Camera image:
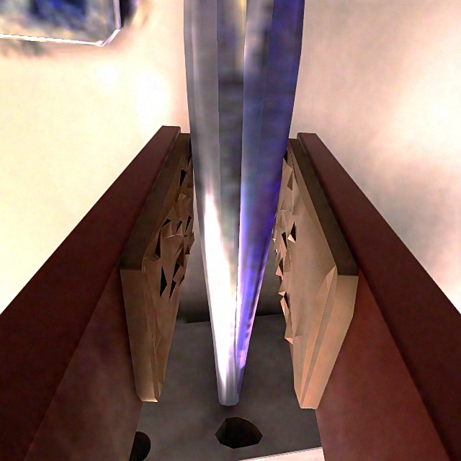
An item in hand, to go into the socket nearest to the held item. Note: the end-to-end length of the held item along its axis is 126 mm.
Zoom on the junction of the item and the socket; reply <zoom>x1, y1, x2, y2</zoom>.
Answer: <zoom>130, 291, 300, 461</zoom>
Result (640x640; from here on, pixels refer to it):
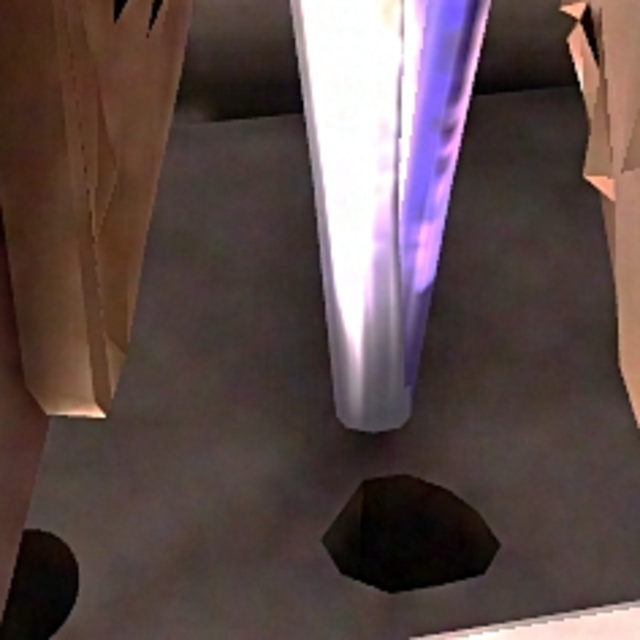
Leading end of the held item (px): (373, 414)
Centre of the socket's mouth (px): (408, 529)
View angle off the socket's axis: 28 degrees
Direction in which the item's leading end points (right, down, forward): [-0.02, 0.84, 0.54]
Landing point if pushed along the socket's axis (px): (372, 427)
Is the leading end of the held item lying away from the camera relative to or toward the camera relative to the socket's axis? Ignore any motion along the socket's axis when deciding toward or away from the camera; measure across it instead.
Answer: Away
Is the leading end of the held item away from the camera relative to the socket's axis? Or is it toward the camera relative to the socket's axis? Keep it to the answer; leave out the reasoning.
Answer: Away
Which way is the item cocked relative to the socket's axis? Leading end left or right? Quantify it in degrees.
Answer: Right, 1 degree
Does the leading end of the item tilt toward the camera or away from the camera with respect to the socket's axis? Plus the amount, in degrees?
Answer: Away, 1 degree
